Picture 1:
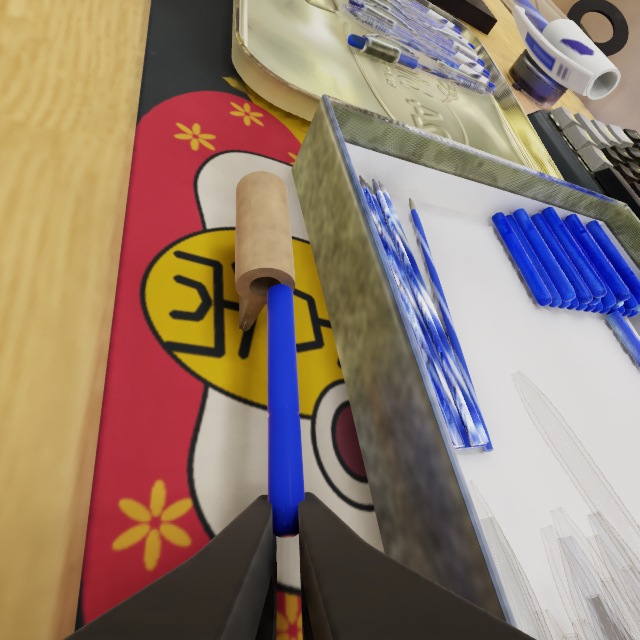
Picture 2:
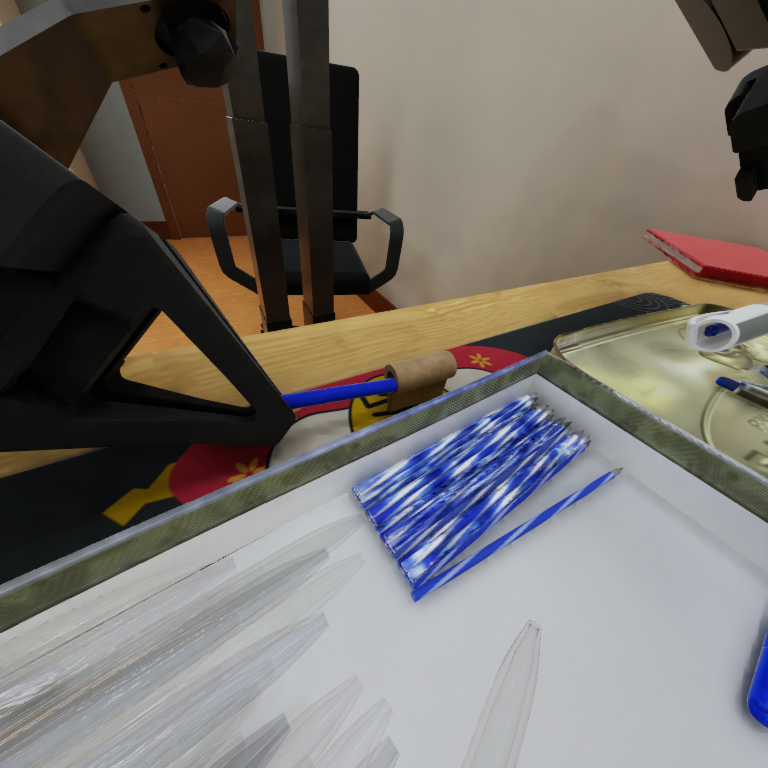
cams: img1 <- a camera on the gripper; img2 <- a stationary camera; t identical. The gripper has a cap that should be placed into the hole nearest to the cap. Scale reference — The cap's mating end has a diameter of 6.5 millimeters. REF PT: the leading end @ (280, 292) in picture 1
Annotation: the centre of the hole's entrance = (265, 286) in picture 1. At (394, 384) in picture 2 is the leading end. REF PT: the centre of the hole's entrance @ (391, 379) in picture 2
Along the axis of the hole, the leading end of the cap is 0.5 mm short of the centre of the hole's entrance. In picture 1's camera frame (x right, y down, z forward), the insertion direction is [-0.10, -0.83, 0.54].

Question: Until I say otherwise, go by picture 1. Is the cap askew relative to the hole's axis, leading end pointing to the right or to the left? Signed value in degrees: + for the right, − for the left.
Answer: +1
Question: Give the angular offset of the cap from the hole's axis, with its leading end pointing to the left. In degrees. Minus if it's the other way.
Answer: -1
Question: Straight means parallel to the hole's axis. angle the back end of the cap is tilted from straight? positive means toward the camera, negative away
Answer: +5°
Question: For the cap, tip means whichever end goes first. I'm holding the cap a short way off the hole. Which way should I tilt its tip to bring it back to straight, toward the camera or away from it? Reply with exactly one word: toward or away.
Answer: toward
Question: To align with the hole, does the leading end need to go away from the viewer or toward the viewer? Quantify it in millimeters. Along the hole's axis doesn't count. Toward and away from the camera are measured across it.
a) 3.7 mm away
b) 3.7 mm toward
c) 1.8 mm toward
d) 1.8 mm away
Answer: c
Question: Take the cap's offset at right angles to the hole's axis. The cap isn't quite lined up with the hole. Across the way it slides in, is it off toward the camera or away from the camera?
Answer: away
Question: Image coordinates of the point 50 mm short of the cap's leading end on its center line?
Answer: (286, 498)
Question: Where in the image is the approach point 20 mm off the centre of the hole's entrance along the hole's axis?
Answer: (268, 357)
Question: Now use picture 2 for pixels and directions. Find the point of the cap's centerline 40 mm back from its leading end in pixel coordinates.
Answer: (311, 398)
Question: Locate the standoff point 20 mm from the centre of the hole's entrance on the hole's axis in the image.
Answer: (353, 389)
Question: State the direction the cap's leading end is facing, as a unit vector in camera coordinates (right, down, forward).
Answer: [0.90, -0.14, 0.42]
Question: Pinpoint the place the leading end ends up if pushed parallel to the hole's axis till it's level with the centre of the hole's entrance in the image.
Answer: (394, 384)
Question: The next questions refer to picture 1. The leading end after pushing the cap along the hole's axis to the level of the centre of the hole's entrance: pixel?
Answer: (279, 290)
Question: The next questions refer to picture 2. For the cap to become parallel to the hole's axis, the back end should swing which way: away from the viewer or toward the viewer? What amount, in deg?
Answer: away, 1°
